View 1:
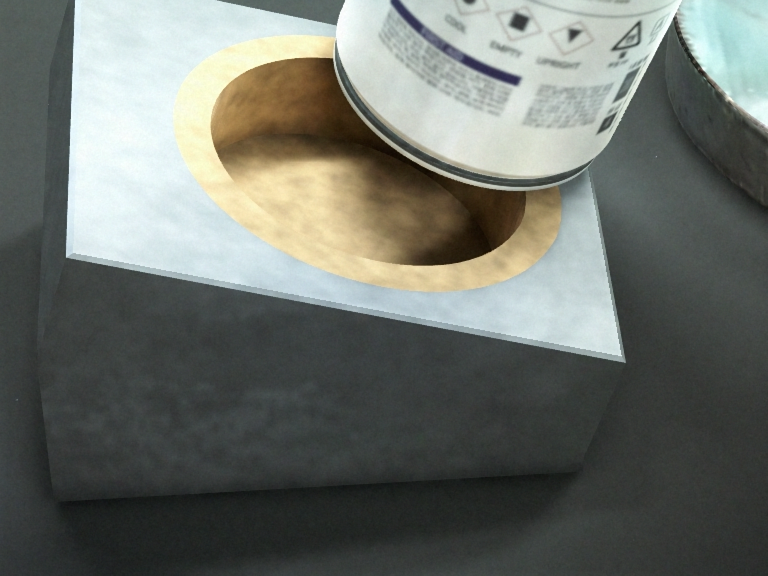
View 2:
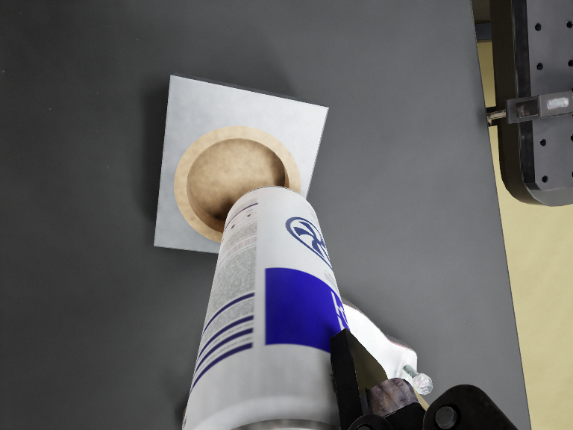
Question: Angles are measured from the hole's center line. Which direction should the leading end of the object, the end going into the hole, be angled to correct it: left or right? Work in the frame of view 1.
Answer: right
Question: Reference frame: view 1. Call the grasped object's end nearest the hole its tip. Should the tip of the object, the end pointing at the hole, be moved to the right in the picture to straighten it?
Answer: Yes
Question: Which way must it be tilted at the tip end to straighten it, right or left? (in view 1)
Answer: right
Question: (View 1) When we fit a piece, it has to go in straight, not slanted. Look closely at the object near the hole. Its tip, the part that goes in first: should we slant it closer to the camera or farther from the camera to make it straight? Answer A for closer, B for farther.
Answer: A
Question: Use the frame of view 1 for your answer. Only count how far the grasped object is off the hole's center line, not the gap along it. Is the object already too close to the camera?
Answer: No
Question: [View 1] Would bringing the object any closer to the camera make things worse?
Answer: No
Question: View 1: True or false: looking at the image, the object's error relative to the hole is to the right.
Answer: True
